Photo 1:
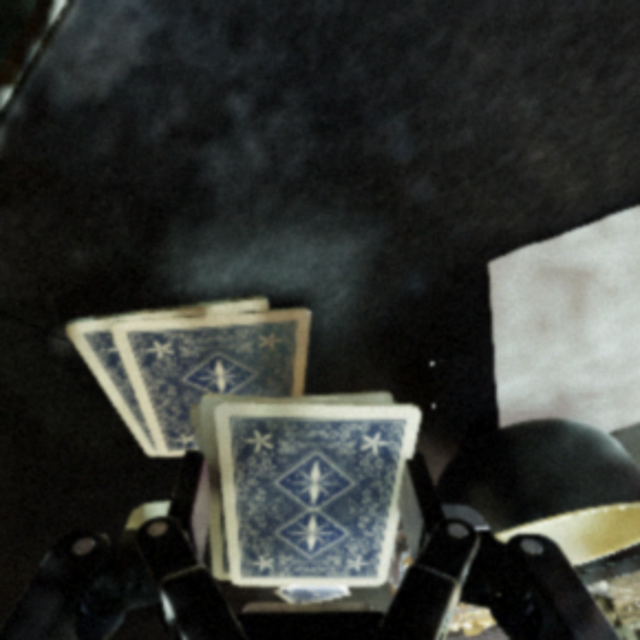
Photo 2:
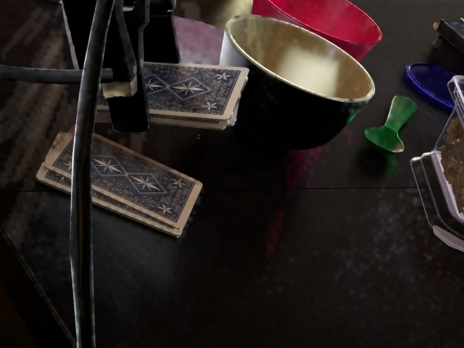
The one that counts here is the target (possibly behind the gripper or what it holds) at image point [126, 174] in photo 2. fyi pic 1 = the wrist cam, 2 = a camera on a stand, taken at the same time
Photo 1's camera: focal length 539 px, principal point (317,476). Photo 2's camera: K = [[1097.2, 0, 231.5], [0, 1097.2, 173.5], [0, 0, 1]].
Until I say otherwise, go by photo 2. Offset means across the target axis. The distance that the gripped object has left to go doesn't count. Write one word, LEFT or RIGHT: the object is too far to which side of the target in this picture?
RIGHT
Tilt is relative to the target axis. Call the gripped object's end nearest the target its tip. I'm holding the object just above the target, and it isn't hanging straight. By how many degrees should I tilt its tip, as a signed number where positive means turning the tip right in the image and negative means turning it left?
-23.4°
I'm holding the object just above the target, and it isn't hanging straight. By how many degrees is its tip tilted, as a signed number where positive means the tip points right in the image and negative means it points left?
23.4°
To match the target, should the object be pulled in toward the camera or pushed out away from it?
Pulled in
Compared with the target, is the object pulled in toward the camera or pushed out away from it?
Pushed out
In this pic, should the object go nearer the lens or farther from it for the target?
Nearer
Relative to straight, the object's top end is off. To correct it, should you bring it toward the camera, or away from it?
away
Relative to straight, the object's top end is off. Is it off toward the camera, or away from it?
toward
